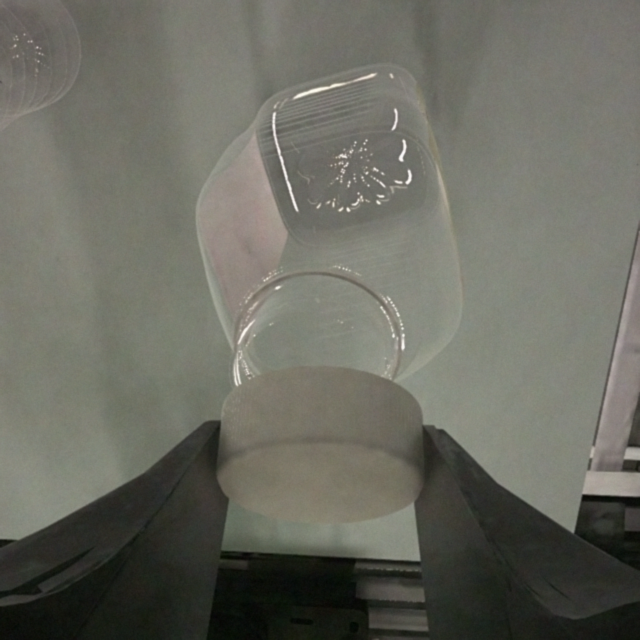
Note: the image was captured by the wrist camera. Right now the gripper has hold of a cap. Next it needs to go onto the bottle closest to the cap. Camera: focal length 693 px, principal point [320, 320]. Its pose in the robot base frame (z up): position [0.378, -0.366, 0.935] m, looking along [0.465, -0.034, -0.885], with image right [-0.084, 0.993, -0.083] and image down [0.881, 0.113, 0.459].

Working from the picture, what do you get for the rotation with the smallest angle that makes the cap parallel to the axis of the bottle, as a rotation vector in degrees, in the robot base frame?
[5, -26, 0]
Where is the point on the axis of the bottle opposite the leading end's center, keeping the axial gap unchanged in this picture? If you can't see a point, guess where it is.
[305, 416]
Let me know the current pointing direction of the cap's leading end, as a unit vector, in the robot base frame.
[-0.44, -0.08, -0.90]
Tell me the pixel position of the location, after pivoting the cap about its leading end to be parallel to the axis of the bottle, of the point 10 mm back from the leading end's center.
[318, 447]
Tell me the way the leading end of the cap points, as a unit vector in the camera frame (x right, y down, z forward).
[0.03, -0.81, 0.59]
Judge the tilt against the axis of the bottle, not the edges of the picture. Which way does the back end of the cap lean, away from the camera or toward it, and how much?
Away from the camera, 26 degrees.
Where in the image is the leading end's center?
[322, 418]
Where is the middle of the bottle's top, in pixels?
[311, 382]
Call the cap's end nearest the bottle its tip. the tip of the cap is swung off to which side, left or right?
left
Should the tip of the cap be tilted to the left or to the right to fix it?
The tip should be tilted to the right.
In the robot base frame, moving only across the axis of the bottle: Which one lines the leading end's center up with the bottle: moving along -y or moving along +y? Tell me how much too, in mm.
3.7 mm -y
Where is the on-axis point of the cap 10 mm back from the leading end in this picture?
[320, 461]
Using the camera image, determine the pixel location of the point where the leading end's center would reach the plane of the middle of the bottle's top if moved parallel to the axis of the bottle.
[326, 384]
